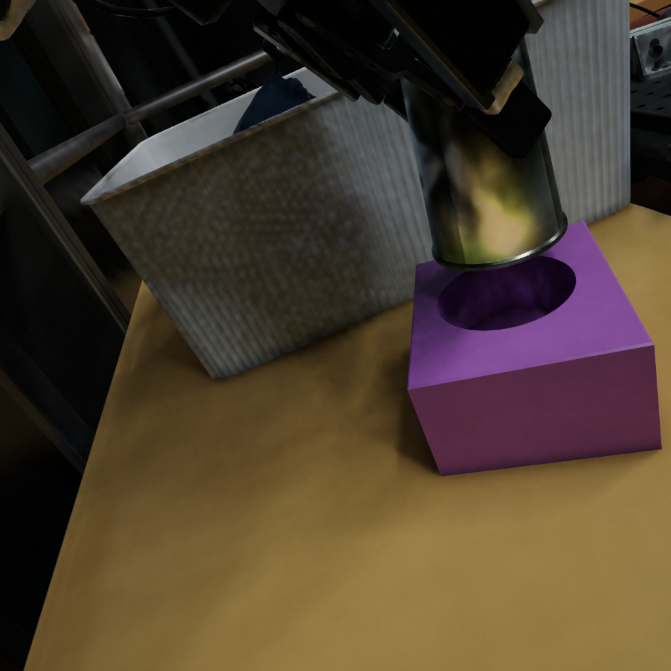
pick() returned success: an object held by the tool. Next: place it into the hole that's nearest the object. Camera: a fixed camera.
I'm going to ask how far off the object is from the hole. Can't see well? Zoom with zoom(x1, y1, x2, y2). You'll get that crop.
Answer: zoom(290, 100, 640, 450)
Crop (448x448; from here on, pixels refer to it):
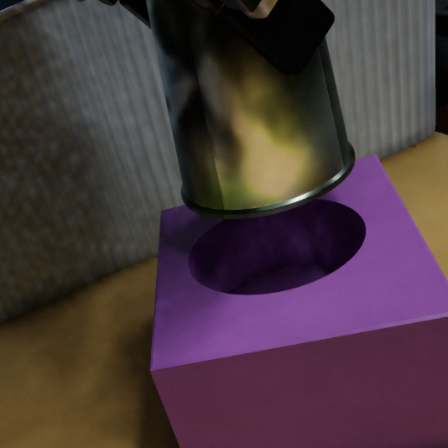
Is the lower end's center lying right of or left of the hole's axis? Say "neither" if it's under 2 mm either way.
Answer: right
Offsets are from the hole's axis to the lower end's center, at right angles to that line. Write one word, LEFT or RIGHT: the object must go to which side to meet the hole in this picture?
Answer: LEFT
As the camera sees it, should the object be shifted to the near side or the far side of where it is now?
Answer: the near side
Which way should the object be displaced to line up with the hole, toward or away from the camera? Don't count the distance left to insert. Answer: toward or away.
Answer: toward
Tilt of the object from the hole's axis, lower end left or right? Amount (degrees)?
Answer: 1° left
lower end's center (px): (264, 173)
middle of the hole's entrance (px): (272, 243)
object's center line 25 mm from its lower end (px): (252, 115)
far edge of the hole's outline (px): (263, 204)
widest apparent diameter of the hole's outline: 181 px
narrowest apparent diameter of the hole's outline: 89 px
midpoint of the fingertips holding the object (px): (260, 45)
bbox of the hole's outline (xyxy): [188, 198, 365, 294]
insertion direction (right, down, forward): [0.36, 0.79, 0.50]
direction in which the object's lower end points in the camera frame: [0.34, 0.79, 0.51]
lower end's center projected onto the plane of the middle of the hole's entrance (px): (275, 220)
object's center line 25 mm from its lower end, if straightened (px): (250, 115)
